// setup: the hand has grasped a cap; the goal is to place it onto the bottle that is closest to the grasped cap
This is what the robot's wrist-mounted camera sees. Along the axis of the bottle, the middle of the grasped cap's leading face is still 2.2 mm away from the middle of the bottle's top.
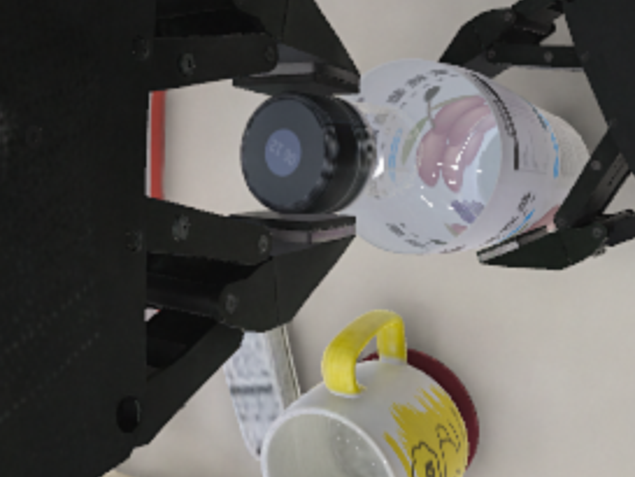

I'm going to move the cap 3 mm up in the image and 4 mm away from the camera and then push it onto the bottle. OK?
No. That move goes the wrong way. Shift the cap 3 mm up in the image and 4 mm towards the camera. Then slide it straight on.
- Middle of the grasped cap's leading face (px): (327, 154)
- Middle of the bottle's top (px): (345, 146)
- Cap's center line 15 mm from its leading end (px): (295, 152)
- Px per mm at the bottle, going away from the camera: 3.1
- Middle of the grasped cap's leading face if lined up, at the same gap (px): (341, 145)
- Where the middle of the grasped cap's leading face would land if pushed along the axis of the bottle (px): (331, 155)
